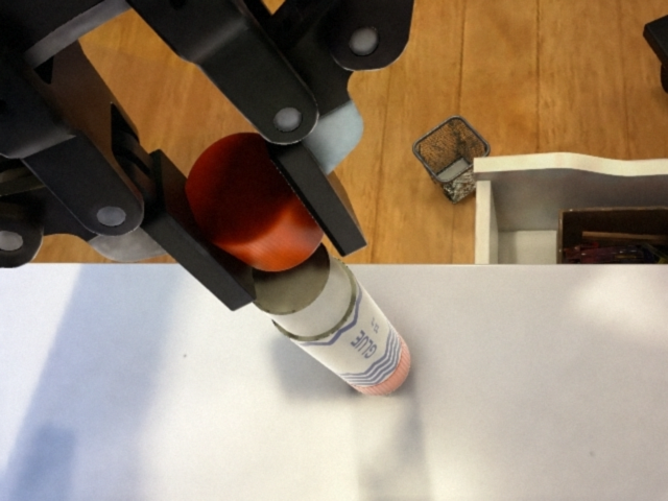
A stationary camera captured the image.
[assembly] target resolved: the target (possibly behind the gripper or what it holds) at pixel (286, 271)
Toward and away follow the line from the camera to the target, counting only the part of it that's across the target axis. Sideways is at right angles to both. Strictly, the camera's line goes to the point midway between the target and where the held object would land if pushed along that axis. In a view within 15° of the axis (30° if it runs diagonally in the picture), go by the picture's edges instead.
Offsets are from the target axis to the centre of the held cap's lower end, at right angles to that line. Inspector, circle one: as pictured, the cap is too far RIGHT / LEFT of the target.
Right
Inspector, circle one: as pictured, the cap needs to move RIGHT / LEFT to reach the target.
Left
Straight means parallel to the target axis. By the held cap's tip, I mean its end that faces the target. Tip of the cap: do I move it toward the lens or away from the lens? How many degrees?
Toward the lens, 6°
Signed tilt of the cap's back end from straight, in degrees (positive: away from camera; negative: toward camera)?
-6°
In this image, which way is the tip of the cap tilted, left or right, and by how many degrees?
Right, 5 degrees
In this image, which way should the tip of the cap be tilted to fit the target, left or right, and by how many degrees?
Left, 5 degrees
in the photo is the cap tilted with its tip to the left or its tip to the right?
right
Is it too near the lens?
No
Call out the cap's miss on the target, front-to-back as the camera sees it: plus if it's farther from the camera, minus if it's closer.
+8.8 mm
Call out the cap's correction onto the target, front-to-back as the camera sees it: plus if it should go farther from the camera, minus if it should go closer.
-8.8 mm
